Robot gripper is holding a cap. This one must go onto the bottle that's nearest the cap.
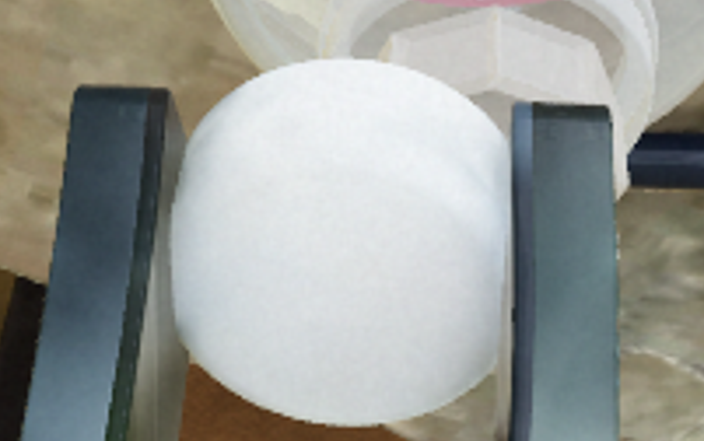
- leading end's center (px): (349, 210)
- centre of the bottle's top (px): (484, 178)
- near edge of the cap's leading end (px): (351, 56)
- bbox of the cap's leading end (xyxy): [176, 56, 528, 346]
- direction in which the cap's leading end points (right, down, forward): [0.09, -0.56, 0.82]
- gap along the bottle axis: 0.0031 m
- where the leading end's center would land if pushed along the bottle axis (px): (352, 181)
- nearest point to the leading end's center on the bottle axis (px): (485, 208)
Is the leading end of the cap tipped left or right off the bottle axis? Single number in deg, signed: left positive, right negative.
-1
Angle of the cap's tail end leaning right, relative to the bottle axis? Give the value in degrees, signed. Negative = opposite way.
-1
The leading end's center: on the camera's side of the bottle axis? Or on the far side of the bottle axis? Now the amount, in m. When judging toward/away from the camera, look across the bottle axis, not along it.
far side, 0.0008 m
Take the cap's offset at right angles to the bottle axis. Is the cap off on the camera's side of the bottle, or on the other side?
the other side
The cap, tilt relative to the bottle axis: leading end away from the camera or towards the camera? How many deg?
away, 11°
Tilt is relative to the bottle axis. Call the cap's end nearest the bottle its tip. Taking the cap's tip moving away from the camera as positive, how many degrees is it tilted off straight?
11°
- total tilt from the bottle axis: 11°
